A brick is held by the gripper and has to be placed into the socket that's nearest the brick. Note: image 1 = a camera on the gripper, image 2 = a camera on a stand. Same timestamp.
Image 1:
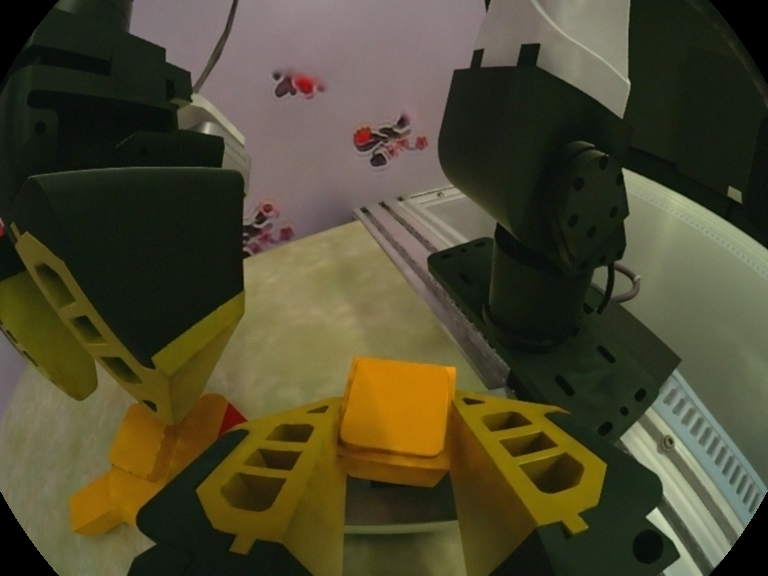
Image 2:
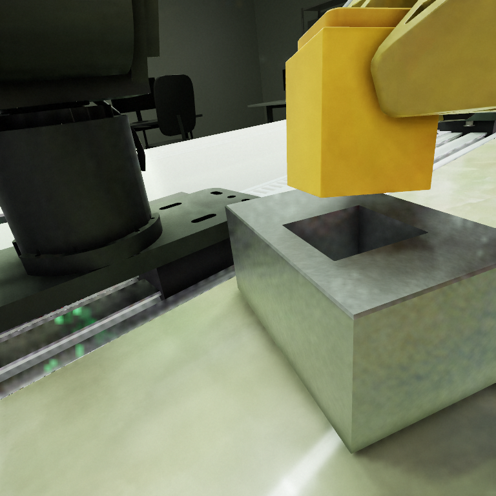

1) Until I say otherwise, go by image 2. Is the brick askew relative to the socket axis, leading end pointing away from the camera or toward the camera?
toward
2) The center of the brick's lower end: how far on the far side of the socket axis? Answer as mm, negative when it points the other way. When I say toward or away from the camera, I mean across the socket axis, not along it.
+2.2
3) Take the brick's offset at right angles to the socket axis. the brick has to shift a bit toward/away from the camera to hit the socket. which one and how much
toward, 2.2 mm
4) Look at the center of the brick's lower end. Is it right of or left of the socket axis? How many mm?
right, 0.3 mm
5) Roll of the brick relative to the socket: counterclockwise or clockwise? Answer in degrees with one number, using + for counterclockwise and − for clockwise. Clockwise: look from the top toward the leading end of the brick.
-10
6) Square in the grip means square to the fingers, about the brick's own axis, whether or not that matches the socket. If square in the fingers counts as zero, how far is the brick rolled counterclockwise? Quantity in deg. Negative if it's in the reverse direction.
-11
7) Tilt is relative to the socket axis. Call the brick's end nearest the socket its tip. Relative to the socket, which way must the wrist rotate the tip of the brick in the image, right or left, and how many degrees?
Right, 2 degrees
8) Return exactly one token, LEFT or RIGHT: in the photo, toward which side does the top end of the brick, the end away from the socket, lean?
RIGHT
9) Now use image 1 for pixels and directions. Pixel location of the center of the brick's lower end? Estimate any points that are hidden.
(397,444)
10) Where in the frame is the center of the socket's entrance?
(397,452)
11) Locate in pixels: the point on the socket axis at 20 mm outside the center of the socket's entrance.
(390,434)
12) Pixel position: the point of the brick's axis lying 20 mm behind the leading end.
(397,429)
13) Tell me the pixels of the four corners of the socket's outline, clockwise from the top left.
(361,422), (431,416), (438,483), (358,488)
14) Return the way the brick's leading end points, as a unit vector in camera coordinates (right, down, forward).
[0.04, 0.71, 0.71]
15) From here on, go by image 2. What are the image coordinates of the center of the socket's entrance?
(348,228)
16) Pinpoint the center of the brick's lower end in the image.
(350,187)
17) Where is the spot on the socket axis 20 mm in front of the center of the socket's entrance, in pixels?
(349,166)
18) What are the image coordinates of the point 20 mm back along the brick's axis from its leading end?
(353,118)
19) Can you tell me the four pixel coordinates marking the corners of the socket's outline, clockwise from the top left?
(281,224), (358,205), (429,232), (334,261)
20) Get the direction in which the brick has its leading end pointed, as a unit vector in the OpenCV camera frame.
[0.05, 0.95, 0.29]
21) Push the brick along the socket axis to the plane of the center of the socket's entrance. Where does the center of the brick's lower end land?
(349,225)
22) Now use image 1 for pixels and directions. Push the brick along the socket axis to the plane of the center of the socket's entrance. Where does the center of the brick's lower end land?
(400,455)
